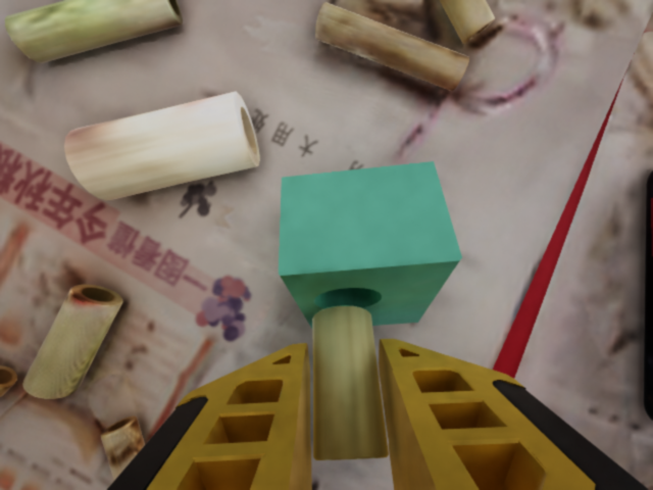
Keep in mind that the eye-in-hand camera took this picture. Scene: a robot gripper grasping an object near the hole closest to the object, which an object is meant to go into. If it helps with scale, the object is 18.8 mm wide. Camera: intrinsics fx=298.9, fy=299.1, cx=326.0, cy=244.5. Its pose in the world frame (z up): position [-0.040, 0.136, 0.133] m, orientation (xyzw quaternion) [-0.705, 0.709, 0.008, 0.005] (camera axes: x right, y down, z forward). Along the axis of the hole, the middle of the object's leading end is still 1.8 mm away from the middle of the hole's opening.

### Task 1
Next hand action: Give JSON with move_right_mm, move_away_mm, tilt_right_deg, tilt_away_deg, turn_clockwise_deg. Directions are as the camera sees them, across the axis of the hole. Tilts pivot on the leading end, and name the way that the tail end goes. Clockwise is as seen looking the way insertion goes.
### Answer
{"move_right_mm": 2.2, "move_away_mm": -11.1, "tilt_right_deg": 0, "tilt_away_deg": 6, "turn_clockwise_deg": 0}
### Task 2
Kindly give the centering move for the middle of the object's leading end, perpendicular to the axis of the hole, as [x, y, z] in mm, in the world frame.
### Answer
[5.5, -1.6, 9.7]
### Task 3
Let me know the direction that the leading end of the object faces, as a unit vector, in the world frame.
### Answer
[0.82, 0.04, -0.57]
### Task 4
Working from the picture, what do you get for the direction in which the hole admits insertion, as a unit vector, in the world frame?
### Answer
[0.87, 0.05, -0.49]
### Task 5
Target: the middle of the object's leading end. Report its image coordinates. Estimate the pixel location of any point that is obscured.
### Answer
(341, 316)
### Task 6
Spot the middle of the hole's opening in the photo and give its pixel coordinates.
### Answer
(347, 300)
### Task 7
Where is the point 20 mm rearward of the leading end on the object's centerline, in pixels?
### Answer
(346, 383)
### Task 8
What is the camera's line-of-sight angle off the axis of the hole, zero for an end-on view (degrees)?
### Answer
71.8
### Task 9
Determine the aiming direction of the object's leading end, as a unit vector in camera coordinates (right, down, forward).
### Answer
[-0.03, -0.82, 0.57]
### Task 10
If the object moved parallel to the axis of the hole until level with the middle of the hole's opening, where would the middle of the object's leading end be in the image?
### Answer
(341, 311)
